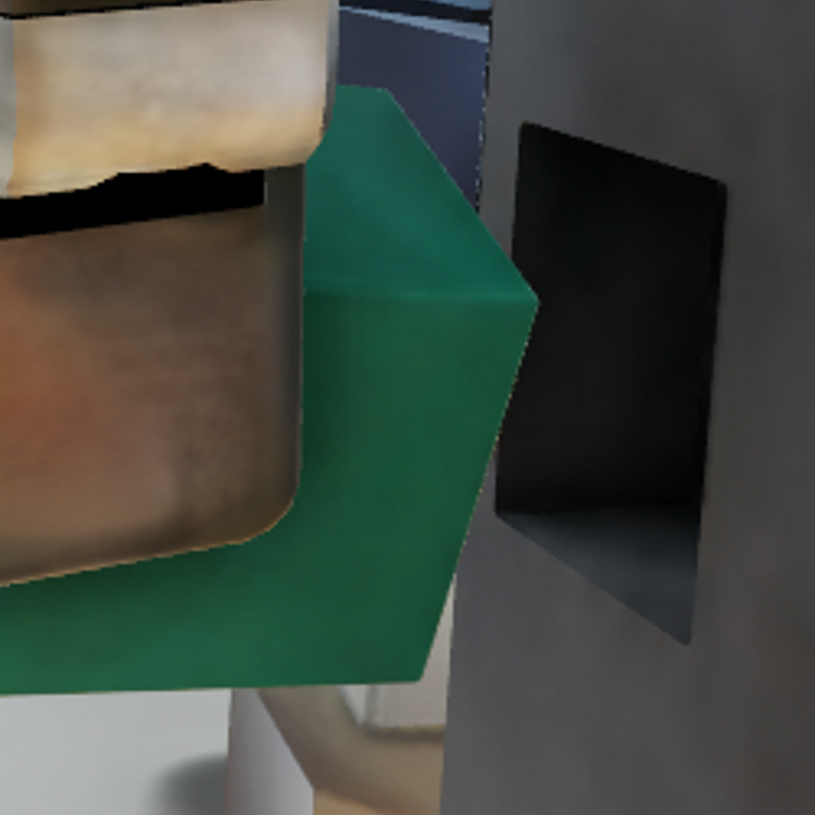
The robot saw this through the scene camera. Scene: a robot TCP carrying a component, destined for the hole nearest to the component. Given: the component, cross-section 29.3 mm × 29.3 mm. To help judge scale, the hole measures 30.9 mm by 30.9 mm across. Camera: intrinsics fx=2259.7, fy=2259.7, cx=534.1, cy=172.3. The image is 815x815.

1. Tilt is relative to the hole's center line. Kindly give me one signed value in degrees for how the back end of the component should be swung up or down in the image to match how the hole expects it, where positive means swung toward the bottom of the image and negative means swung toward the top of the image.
+4°
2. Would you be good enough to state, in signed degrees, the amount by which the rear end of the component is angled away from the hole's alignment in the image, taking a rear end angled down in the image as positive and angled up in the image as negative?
-4°
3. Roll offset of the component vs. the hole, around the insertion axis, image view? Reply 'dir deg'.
cw 19
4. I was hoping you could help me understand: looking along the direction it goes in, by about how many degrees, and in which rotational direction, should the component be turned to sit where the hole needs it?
19° counterclockwise
